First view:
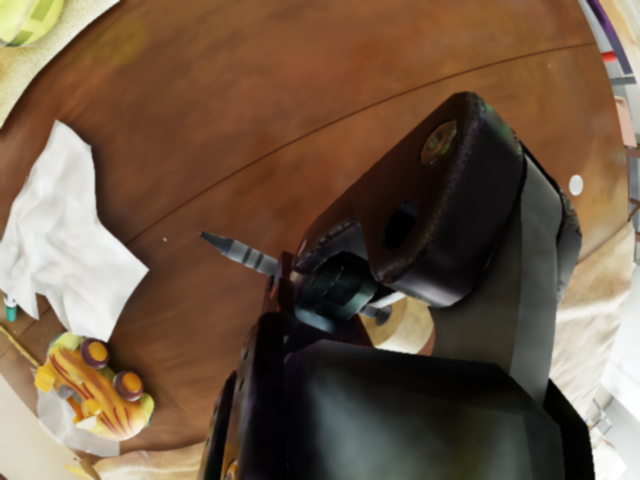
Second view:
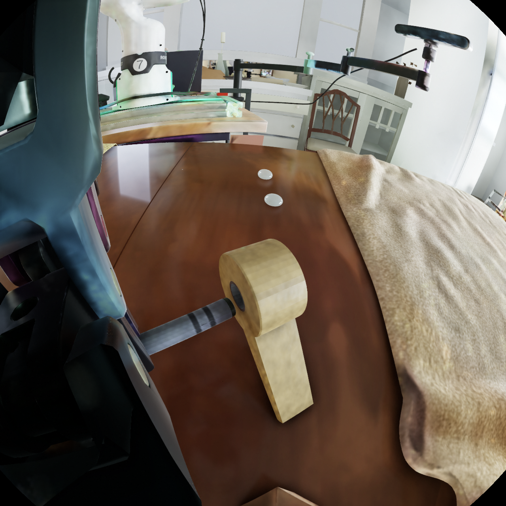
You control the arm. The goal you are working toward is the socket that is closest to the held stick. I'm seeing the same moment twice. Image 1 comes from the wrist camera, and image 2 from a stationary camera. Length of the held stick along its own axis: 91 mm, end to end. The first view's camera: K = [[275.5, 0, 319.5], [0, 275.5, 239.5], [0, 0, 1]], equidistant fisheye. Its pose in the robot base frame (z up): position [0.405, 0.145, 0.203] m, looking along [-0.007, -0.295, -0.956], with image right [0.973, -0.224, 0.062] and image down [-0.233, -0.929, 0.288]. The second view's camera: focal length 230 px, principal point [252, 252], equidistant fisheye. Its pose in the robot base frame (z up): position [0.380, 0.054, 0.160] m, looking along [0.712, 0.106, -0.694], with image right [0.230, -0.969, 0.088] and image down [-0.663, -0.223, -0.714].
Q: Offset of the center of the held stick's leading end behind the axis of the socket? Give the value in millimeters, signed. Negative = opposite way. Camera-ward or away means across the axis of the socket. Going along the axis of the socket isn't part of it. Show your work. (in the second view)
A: The second view: leading end at [231, 306], socket at [236, 296]
The first view: leading end at [376, 312], socket at [383, 315]
Let g be the gap along the axis, d the offset away from the second view's camera, and s the offset downward in the second view
s ≈ 2.5 mm
In the second view it looks 3.2 mm out along the axis: 0.96 g + 0.28 d = 3.2
In the first view it looks 0.5 mm across the axis (down is positive): -0.76 d + 0.65 s = 0.5
Solving: g = 2.9 mm, d = 1.5 mm
=> 1.5

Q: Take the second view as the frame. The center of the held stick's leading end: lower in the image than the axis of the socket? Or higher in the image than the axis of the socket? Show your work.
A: Leading end at [231, 306], socket at [236, 296]
Gap along the axis ≈ 3.0 mm
Pushed straight in, it lands at [238, 303]
Its miss has a component of 6.7 px toward the bottom of the picture
Scale that way ≈ 2.7 px/mm
Offset = 6.7 / 2.7 = 2.5 mm
=> Lower

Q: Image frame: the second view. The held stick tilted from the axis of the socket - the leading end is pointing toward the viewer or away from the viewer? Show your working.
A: If it were straight, the held stick would be seen about 76° from end-on
It's seen about 71° from end-on
Its rear end leans 76 - 71 = 5° toward the viewer, so its leading end points away from the viewer
=> Away

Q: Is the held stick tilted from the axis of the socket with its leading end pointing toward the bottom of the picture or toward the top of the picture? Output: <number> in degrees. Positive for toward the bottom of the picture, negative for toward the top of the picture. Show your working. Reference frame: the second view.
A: Leading end at [231, 306]
30 mm back along its center line: [155, 340]
If it were straight, that would be at [154, 335]
The difference has a component of 5.0 px toward the bottom of the picture
At about 2.95 px/mm, that's 5.0 / 2.95 = 1.7 mm
Its rear end leans asin(1.7 / 30) = 3° that way, so its leading end points toward the top of the picture
=> -3
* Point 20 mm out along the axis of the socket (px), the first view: [352, 297]
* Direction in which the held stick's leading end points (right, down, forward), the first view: [0.87, 0.43, 0.24]
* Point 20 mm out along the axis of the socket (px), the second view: [185, 316]
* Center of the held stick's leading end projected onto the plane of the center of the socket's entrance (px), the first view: [380, 314]

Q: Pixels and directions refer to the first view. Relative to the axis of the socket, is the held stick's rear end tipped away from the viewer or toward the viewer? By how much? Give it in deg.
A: 1° toward

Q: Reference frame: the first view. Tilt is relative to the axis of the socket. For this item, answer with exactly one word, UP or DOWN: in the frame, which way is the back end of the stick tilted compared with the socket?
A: DOWN

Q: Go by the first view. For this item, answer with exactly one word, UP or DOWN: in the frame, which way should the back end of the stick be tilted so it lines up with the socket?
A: UP

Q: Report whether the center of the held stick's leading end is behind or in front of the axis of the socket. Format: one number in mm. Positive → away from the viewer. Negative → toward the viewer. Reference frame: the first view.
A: 2.8
